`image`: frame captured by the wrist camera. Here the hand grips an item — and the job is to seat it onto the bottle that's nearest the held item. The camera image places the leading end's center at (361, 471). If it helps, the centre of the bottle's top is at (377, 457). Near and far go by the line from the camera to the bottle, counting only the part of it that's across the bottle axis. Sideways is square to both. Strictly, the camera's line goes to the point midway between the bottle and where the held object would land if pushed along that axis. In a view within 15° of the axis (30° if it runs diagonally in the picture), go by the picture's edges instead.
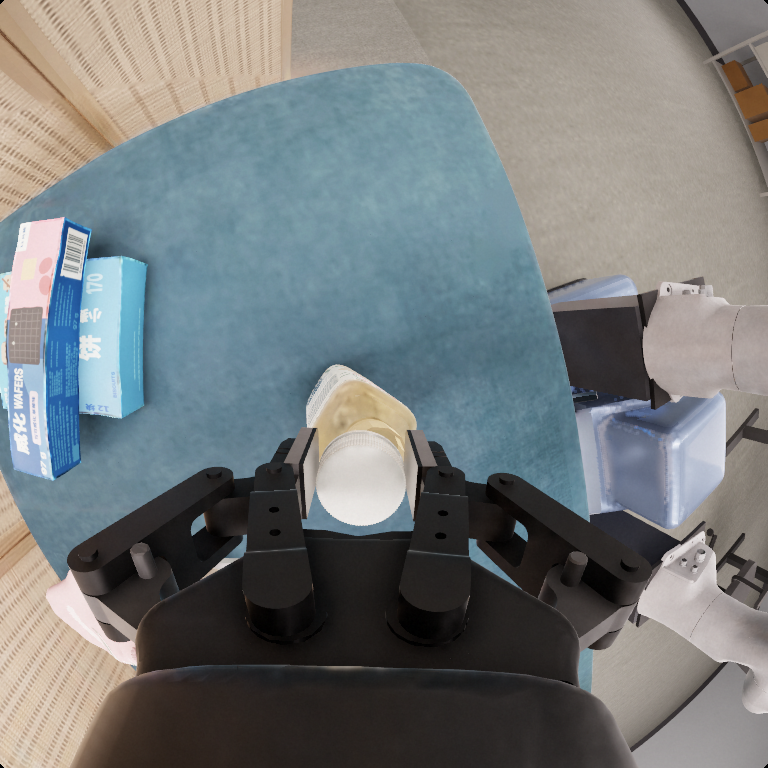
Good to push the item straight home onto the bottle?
Not yet. Swing the item's rear end 8° right and 4° away from the camera, pivoting on its leading end. Shift the item 9.7 mm right and 7.0 mm away from the camera. Then push it straight on.
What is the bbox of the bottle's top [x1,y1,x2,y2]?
[346, 427, 407, 486]
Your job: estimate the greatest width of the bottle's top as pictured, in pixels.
62
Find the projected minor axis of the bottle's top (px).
58
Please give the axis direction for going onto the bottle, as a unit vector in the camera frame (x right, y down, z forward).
[-0.21, -0.12, 0.97]
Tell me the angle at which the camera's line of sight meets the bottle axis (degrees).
21
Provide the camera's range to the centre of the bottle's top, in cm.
19.1 cm
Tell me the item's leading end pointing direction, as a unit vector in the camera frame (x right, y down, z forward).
[-0.05, -0.12, 0.99]
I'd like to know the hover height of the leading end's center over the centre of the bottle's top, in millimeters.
23.9
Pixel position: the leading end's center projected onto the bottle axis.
(387, 473)
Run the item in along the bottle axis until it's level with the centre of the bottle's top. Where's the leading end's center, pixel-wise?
(354, 454)
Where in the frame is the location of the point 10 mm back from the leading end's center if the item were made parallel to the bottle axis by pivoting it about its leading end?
(364, 479)
